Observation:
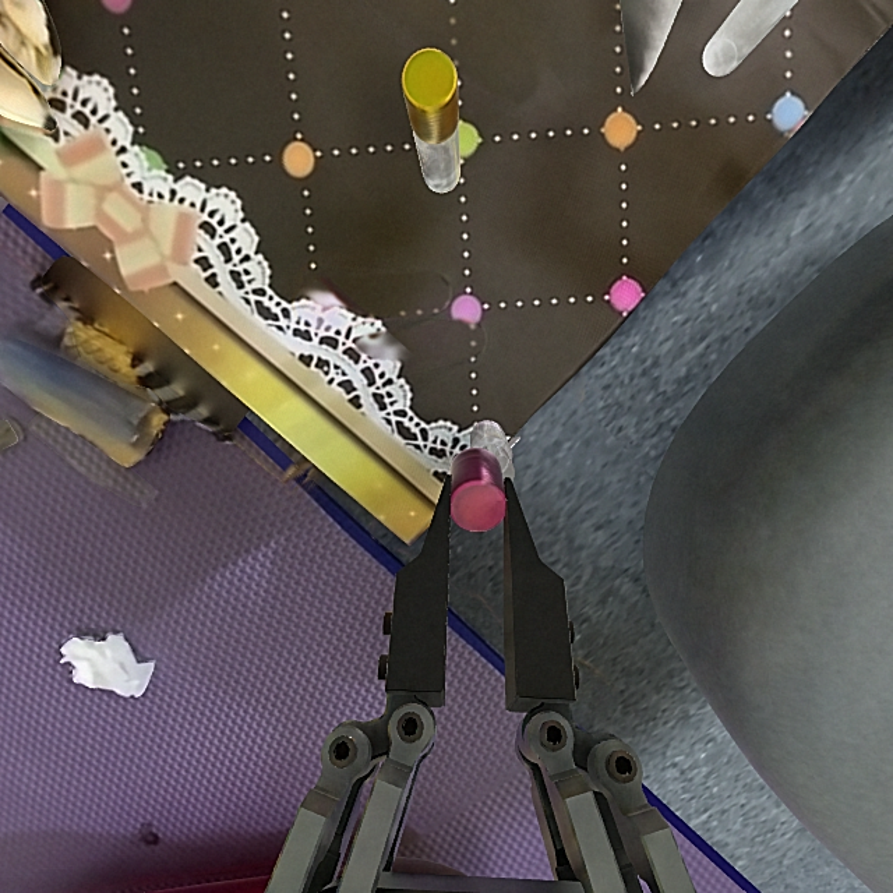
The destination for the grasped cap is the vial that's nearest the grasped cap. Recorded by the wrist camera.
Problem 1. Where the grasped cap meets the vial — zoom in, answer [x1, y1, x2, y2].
[410, 410, 550, 550]
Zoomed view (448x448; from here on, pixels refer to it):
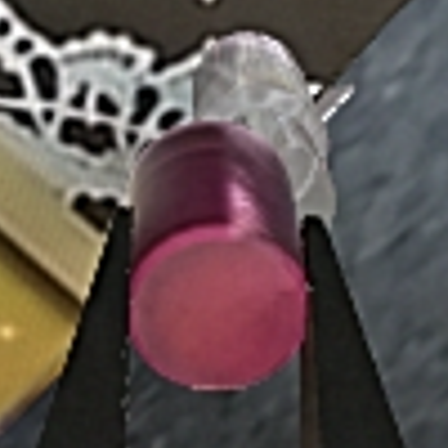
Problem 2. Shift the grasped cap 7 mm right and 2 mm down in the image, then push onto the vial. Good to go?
No. Tilt the grasped cap's rear end 13.2 deg up in the image, pivoting on its leading end. Then make that move, and slide it straight on.
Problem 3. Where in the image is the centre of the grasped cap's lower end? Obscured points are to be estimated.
[209, 195]
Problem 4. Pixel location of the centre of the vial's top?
[276, 201]
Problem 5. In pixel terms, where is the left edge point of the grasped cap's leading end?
[127, 195]
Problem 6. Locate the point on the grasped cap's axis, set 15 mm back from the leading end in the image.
[214, 266]
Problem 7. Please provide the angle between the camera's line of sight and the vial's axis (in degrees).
13.6
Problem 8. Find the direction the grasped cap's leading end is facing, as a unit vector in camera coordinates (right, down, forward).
[0.02, -0.39, 0.92]
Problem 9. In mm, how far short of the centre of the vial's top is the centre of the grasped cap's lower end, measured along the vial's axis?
Can't tell exactly when looking along the axis: probably 0 to 11 mm. A look from the side would settle it.
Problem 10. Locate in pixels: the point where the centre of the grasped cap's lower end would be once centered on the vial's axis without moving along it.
[280, 214]
